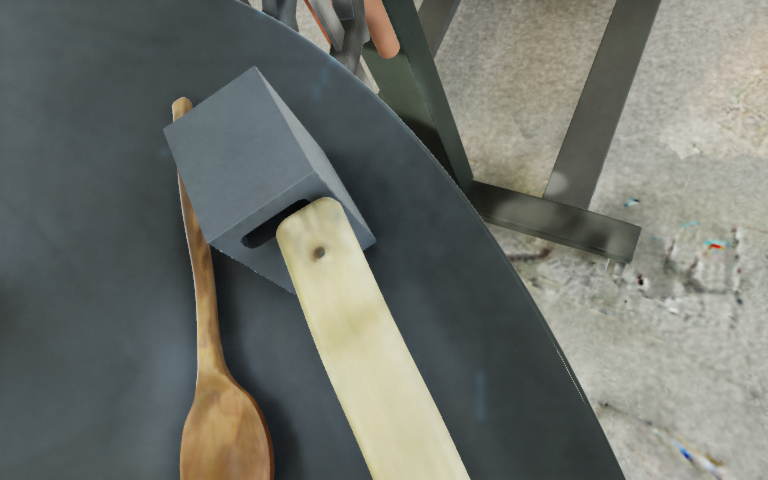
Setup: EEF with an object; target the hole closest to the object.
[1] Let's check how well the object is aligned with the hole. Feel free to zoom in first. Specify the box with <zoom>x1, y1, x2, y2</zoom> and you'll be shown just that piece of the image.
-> <zoom>180, 110, 550, 480</zoom>
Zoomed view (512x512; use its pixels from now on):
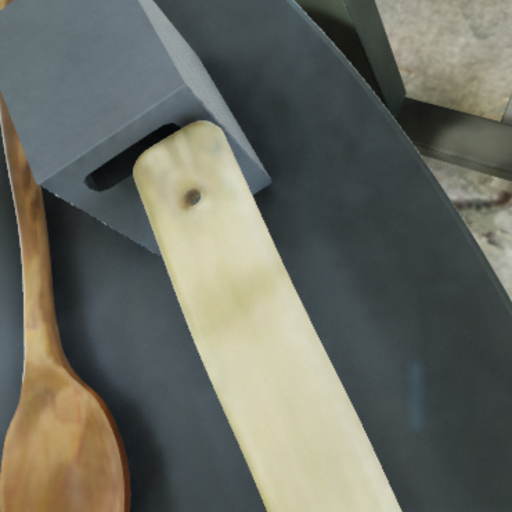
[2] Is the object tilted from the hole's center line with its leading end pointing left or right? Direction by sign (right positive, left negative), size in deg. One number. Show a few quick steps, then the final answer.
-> Leading end at (172, 139)
50 mm back along its center line: (249, 315)
If it were straight, that would be at (261, 308)
The difference has a component of 13.3 px left
At about 4.69 px/mm, that's 13.3 / 4.69 = 2.8 mm
Its back end leans asin(2.8 / 50) = 3° that way, so its leading end points right
Final answer: 3
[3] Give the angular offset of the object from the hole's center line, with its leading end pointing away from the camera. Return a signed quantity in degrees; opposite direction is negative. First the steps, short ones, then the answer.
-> Leading end at (172, 139)
50 mm back along its center line: (249, 315)
If it were straight, that would be at (261, 308)
The difference has a component of 0.9 px away from the camera
At about 1.64 px/mm, that's 0.9 / 1.64 = 0.5 mm
Its back end leans asin(0.5 / 50) = 1° that way, so its leading end points toward the camera
Final answer: -1
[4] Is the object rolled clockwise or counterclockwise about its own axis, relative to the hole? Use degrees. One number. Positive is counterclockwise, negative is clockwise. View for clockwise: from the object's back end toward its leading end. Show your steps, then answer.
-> Across its leading end, its midline runs from (138, 159) to (206, 119)
Matched to the hole, that would run from (138, 159) to (206, 118)
So it's rolled about 1° clockwise
Final answer: -1
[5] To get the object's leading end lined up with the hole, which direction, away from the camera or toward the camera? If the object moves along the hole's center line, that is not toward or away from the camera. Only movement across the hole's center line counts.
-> Away
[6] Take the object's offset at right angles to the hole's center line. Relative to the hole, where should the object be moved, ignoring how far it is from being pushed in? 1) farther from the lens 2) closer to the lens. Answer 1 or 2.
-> 1
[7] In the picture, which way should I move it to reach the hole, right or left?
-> left
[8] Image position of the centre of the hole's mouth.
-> (135, 158)
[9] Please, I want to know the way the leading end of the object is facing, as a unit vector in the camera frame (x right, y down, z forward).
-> [-0.40, -0.78, 0.47]
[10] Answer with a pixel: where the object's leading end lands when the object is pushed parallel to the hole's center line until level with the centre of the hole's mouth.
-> (168, 132)
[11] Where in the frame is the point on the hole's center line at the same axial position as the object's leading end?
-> (138, 165)
